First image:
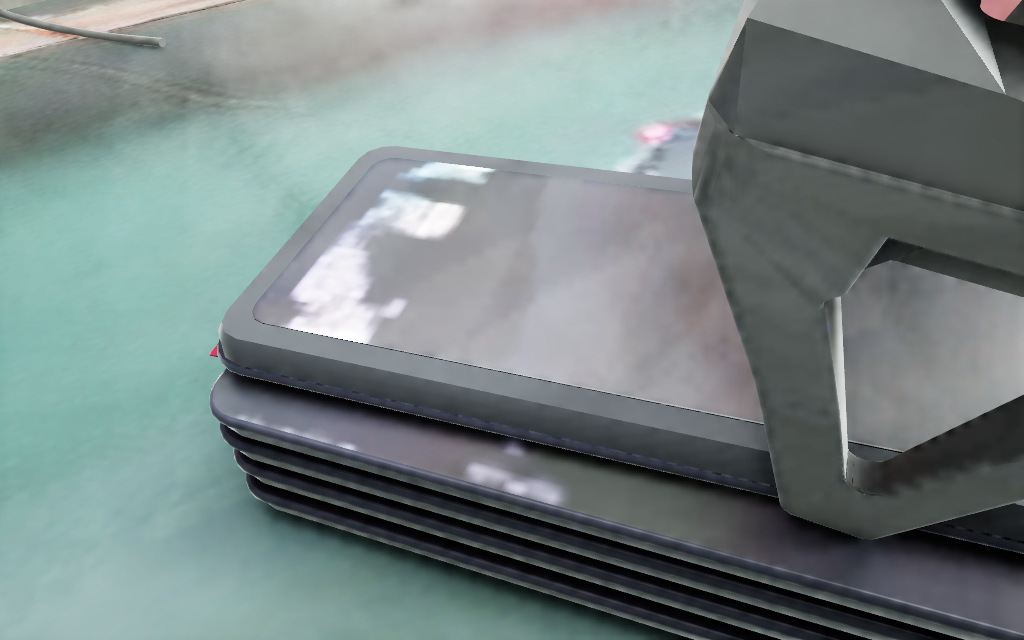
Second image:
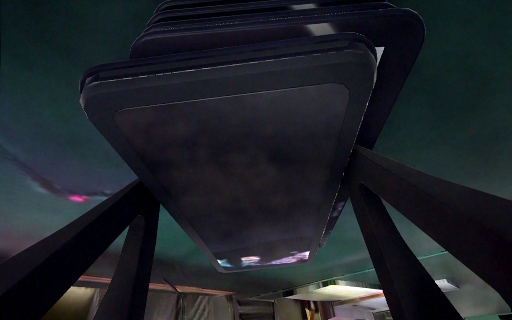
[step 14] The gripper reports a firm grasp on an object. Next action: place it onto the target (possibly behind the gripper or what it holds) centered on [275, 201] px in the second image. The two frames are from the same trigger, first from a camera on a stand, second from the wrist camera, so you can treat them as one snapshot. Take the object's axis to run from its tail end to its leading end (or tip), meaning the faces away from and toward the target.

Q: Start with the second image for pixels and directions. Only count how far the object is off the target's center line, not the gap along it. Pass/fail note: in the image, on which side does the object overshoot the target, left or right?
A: Left
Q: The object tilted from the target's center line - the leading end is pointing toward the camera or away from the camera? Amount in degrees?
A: 0°
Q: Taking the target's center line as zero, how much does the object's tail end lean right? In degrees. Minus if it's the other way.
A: 1
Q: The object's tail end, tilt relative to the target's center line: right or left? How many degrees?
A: right, 1°
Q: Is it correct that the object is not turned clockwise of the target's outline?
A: Yes
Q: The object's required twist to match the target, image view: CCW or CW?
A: CW
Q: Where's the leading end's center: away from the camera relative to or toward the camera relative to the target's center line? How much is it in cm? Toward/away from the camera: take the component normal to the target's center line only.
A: away, 0.28 cm
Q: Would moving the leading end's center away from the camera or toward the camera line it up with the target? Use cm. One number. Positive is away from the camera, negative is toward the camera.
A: -0.28
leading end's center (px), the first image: (654, 312)
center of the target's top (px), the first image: (654, 361)
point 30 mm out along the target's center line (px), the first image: (656, 235)
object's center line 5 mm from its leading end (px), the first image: (654, 293)
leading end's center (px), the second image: (255, 210)
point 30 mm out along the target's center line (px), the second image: (282, 263)
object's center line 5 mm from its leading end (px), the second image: (256, 219)
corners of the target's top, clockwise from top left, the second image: (109, 36), (447, 5), (324, 249), (227, 256)
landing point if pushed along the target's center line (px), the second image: (255, 205)
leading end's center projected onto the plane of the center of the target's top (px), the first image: (654, 322)
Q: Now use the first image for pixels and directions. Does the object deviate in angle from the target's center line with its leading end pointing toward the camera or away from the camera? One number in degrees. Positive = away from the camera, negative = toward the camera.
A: 1
